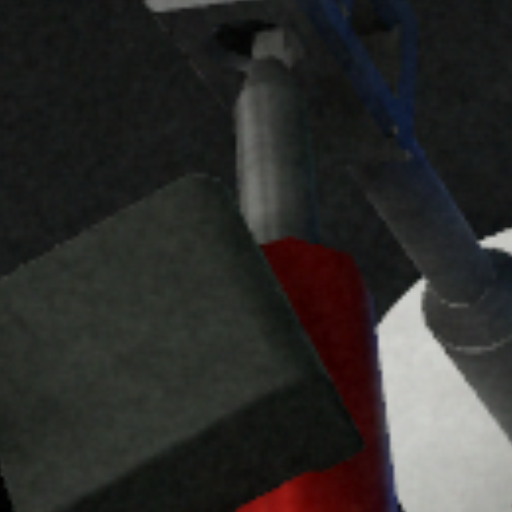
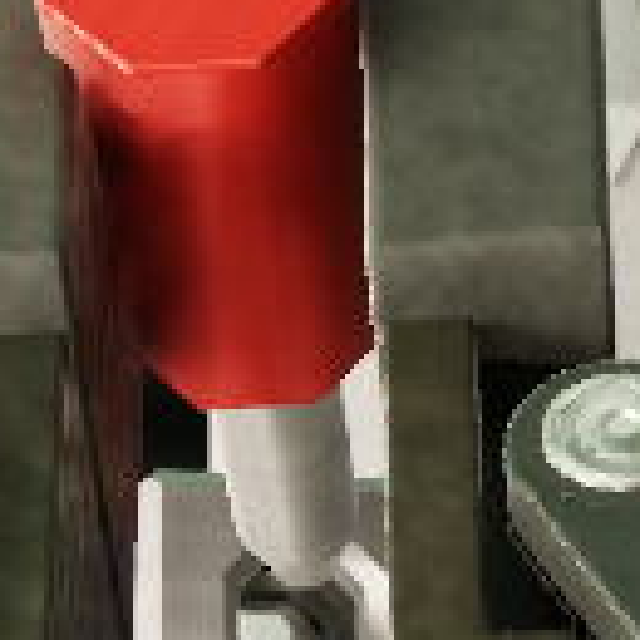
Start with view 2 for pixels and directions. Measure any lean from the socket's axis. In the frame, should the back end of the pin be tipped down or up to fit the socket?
down
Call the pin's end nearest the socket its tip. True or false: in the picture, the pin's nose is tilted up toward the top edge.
False
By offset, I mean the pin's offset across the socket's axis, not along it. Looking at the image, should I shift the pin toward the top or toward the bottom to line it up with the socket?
Shift it toward the bottom of the image.
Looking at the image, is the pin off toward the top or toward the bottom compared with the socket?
It's off toward the top of the image.
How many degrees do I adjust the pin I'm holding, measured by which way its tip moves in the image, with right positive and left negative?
-16°
